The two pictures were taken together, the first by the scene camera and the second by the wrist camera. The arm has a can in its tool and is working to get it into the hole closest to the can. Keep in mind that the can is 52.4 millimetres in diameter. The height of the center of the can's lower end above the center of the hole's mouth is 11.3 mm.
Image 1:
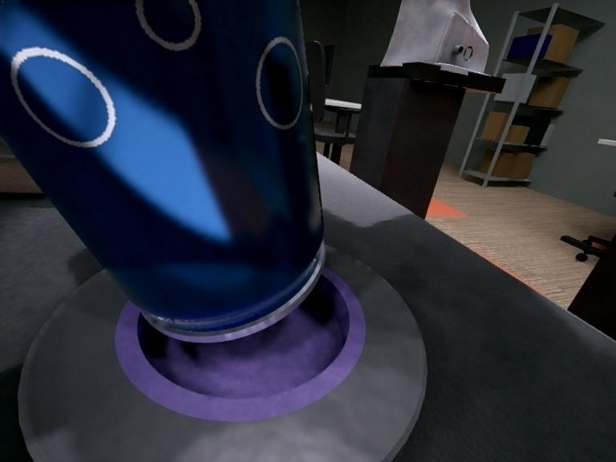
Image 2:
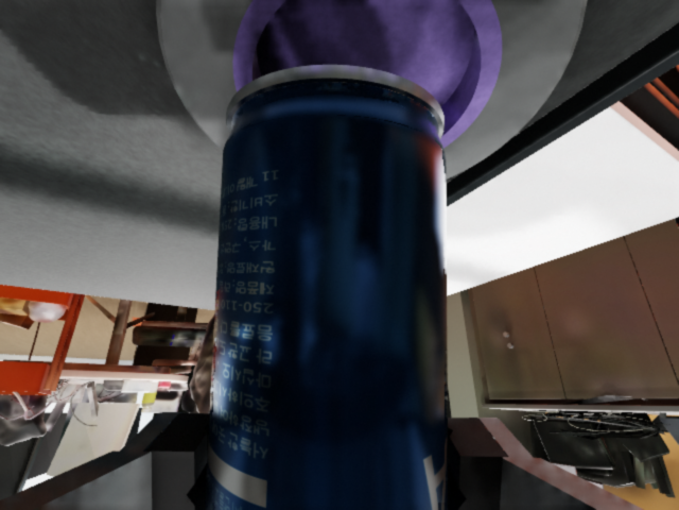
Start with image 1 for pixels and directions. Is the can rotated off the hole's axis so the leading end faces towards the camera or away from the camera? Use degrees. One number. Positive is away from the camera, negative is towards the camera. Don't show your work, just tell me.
11
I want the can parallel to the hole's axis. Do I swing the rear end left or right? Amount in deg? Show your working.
Leading end at [235, 260]
50 mm back along its center line: [159, 60]
If it were straight, that would be at [238, 59]
The difference has a component of 73.0 px left
At about 5.45 px/mm, that's 73.0 / 5.45 = 13.4 mm
Its rear end leans asin(13.4 / 50) = 16° that way, so its leading end points right
Answer: 16 degrees right
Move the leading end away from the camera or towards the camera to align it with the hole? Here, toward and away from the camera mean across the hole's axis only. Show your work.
Image 1: leading end at [235, 260], hole at [251, 304]
Image 2: leading end at [335, 129], hole at [364, 95]
Let g be the gap along the axis, d the offset away from image 1's camera, and s the offset to the right in image 1
s ≈ -4.8 mm
In image 1 it looks 12.2 mm out along the axis: 0.76 g + 0.64 d + 0.02 s = 12.2
In image 2 it looks 7.1 mm out along the axis: 0.66 g - 0.52 d - 0.54 s = 7.1
Solving: g = 11.3 mm, d = 5.7 mm
Answer: Towards
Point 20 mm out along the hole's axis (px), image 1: [254, 243]
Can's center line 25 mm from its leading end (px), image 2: [333, 229]
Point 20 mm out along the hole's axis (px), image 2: [366, 156]
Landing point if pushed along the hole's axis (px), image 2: [335, 96]
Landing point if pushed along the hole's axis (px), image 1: [235, 291]
